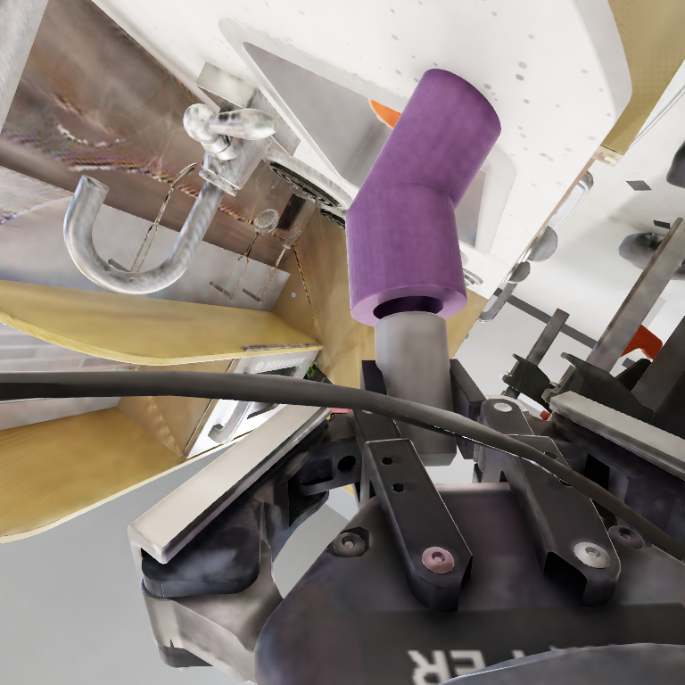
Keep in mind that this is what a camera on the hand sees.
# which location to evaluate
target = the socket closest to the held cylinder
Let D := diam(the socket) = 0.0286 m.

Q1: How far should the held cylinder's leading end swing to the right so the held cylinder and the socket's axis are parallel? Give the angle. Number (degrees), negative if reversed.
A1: -2
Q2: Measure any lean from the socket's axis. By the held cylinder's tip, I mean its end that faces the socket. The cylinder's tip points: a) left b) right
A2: b
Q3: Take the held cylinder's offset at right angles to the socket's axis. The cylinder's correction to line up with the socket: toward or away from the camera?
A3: Away
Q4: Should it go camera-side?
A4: No.
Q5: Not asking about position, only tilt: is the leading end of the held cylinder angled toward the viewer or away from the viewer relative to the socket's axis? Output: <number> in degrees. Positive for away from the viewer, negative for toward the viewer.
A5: -1
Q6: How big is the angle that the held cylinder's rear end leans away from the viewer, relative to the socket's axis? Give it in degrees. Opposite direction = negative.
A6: +1
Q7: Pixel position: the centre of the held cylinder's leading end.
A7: (409, 321)
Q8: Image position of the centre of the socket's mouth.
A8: (408, 309)
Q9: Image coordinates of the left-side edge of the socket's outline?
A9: (373, 313)
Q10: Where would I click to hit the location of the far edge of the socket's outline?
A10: (409, 321)
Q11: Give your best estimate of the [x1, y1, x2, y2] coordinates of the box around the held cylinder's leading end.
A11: [375, 309, 445, 331]
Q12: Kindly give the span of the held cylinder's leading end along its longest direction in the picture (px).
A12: 70
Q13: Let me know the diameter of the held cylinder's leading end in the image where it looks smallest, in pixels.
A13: 21
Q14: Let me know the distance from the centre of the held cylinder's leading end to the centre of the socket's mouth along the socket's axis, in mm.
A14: 7
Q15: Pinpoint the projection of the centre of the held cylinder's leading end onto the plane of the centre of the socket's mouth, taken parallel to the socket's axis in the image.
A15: (408, 305)
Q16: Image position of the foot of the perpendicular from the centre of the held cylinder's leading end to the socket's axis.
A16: (409, 325)
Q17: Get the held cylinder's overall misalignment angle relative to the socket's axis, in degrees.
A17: 3
